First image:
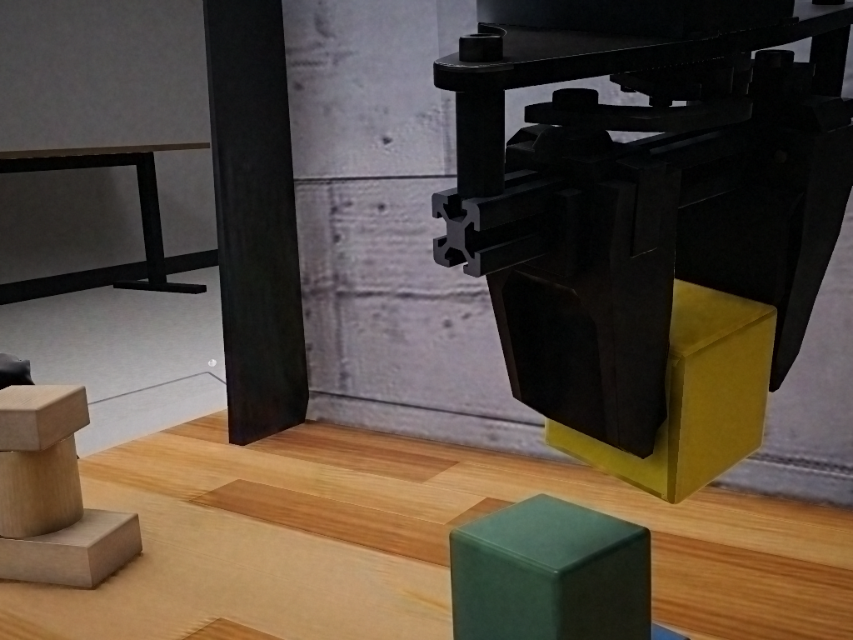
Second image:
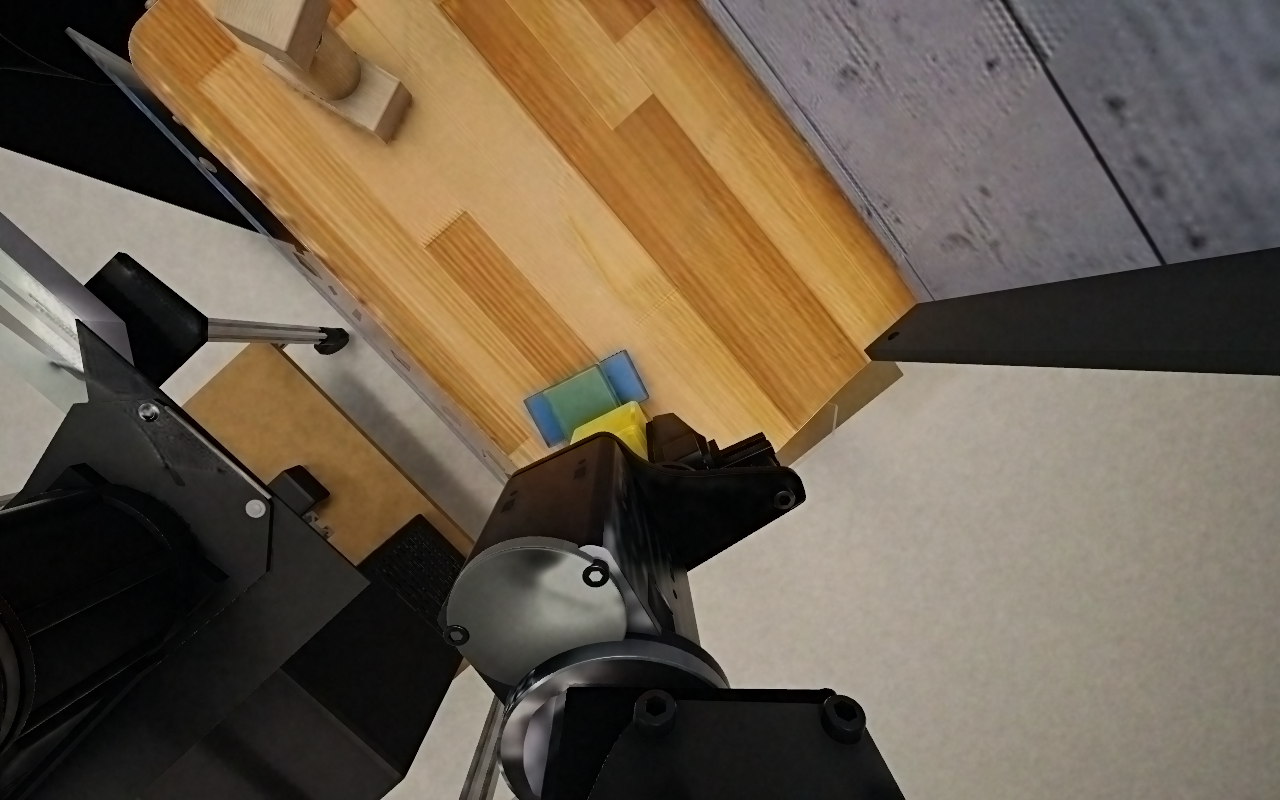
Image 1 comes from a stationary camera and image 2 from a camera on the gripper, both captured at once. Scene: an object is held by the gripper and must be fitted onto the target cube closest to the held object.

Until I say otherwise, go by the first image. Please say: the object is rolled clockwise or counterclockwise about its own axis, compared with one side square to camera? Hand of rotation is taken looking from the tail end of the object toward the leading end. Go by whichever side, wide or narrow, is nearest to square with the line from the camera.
clockwise

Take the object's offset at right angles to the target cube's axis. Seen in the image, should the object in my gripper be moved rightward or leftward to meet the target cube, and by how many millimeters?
Leftward, 20 mm

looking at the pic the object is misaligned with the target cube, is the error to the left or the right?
to the right

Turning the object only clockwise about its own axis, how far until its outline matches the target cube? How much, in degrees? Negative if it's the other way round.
0.7

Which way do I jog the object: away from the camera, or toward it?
away

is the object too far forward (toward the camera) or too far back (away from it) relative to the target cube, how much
too far forward, 6 mm

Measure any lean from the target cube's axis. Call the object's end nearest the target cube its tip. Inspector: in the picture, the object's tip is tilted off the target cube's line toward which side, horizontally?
Left

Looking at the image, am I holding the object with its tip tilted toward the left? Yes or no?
Yes

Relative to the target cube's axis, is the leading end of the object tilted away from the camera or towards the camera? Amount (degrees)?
away, 11.7 deg
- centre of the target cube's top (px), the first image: (548, 527)
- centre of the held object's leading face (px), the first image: (652, 447)
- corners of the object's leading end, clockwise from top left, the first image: (539, 447), (634, 395), (766, 447), (673, 511)
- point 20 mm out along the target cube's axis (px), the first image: (545, 433)
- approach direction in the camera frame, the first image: [0.05, 0.98, 0.19]
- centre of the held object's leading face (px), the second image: (620, 444)
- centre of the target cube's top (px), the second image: (584, 406)
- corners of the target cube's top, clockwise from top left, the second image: (540, 391), (597, 362), (627, 421), (571, 450)
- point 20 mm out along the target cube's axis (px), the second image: (581, 412)
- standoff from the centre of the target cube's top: 19 mm
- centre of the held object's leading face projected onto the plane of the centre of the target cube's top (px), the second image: (620, 435)
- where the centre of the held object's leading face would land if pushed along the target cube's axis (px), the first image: (652, 542)

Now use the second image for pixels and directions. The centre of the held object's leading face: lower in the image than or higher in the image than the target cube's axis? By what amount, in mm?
lower, 14 mm

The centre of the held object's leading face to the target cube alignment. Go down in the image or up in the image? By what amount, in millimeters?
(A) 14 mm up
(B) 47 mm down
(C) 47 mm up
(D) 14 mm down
A

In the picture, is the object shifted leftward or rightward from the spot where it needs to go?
It's shifted rightward.

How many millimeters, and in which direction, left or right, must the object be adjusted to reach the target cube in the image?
16 mm, left
